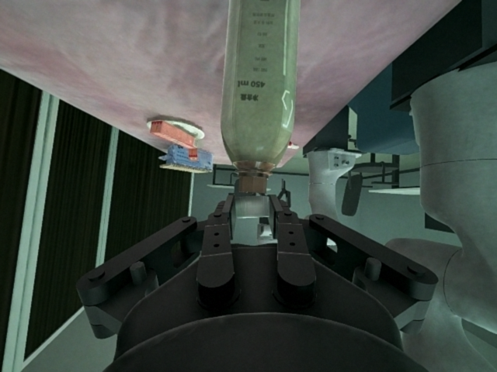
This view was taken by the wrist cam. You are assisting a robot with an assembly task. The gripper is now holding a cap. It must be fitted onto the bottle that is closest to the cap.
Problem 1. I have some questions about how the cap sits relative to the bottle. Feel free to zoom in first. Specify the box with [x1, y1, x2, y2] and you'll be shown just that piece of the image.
[210, 170, 310, 270]
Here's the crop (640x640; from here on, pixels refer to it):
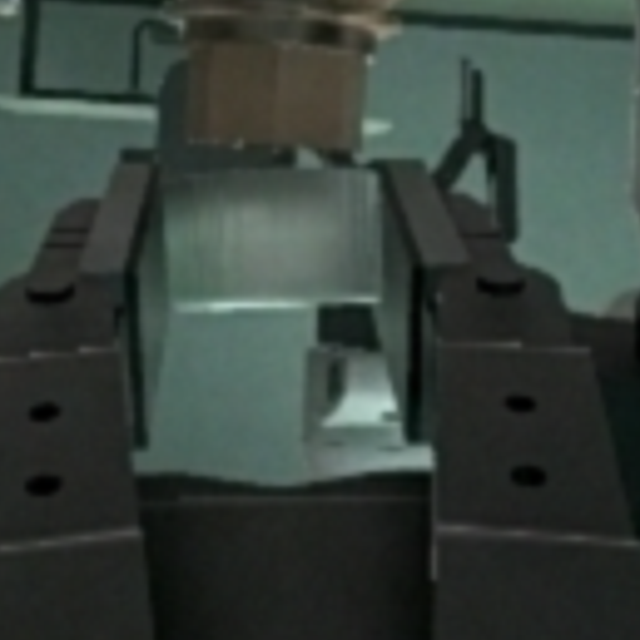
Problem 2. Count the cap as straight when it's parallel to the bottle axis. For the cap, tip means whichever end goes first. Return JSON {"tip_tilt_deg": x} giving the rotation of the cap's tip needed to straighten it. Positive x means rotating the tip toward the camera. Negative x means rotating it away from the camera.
{"tip_tilt_deg": 7}
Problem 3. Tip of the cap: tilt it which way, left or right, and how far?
6° to the right
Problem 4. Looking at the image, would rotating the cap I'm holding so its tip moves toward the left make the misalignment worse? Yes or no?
Yes
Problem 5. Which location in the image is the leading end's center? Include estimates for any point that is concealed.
(271, 180)
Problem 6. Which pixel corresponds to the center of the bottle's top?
(273, 147)
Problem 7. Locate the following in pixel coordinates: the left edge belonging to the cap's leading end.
(163, 185)
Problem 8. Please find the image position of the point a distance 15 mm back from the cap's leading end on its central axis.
(276, 295)
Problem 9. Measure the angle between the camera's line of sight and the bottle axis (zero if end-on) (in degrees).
89°
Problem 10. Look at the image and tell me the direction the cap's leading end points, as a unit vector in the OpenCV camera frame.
[-0.04, -0.98, 0.18]
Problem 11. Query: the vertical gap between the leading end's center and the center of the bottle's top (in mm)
4.4 mm
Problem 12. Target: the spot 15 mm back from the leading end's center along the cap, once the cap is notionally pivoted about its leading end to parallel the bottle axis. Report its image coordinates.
(263, 294)
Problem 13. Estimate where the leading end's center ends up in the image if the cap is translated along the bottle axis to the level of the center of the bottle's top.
(273, 147)
